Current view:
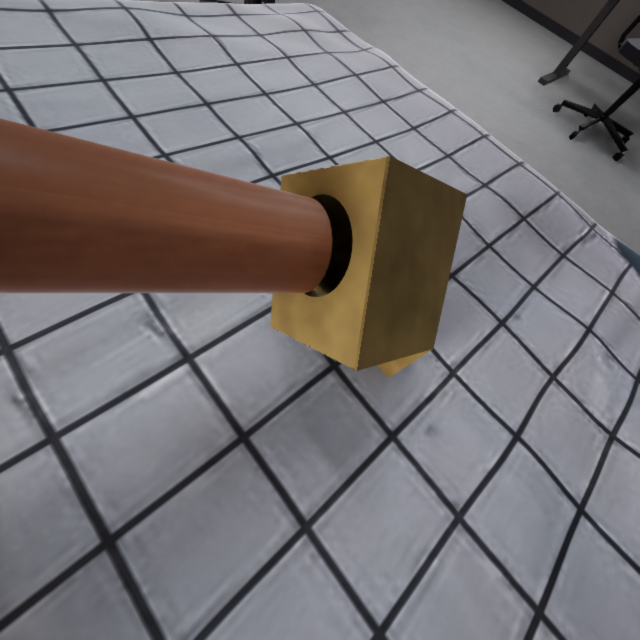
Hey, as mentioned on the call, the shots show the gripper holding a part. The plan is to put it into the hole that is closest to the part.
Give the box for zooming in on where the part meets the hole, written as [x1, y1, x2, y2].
[30, 0, 420, 390]
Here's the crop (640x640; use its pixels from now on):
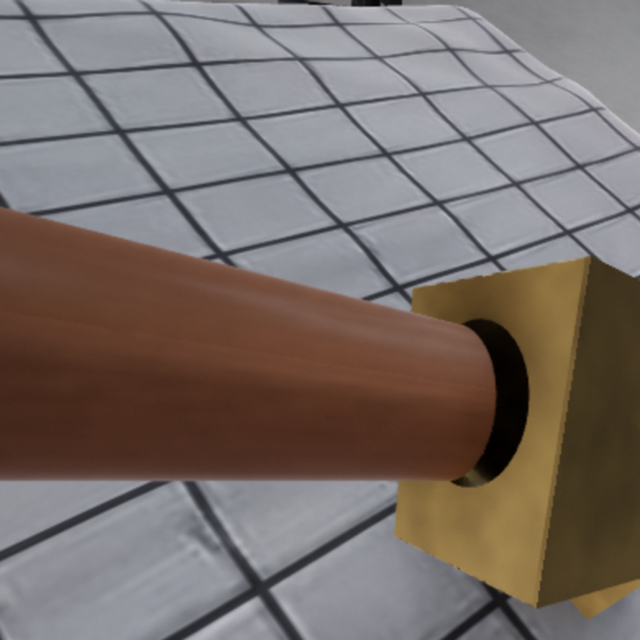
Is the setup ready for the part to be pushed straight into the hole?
Not yet. Swing the part's rear end 3° to the near side, pivoting on its leading end. Move the part 1.5 mm to the near side. Then push it straight in.
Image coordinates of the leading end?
(448,405)
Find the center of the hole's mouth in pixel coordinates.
(468,405)
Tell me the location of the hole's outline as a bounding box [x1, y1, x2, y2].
[421, 318, 529, 487]
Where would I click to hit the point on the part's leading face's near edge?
(497,411)
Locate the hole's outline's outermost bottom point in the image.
(460,486)
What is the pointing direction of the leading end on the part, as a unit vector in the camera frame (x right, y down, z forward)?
[0.78, -0.06, 0.62]
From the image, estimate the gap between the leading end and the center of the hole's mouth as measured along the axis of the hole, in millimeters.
3.2 mm
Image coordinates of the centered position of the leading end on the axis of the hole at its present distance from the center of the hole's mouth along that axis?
(454,404)
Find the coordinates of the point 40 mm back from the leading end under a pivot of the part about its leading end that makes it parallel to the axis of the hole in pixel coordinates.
(176,375)
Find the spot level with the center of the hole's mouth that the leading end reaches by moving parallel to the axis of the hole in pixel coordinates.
(462,407)
